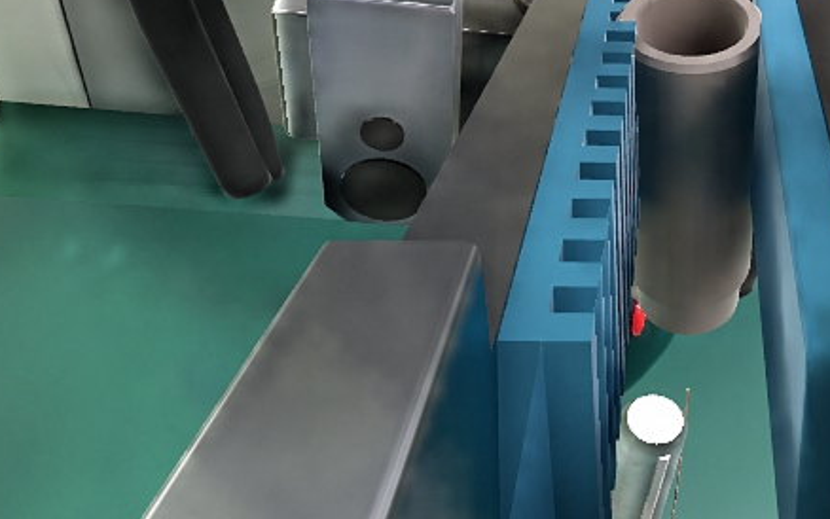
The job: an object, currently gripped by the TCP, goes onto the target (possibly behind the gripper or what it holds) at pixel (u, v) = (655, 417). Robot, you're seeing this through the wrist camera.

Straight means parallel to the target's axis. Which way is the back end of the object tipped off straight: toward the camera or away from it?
The back end is tipped toward the camera.
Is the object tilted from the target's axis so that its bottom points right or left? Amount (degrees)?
9° right
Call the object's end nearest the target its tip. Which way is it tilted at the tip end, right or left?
right
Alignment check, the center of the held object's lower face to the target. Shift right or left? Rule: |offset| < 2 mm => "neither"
neither
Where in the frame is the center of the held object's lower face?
(688, 295)
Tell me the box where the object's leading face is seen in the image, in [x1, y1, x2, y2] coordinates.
[637, 257, 739, 335]
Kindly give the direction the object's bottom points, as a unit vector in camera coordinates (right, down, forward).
[-0.01, 0.70, 0.71]
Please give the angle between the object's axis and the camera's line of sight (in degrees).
40
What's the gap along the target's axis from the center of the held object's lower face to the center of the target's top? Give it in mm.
20.7 mm
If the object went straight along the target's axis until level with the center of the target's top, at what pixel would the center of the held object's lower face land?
(654, 420)
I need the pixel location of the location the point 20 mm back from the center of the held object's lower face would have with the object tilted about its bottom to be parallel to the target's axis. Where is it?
(732, 134)
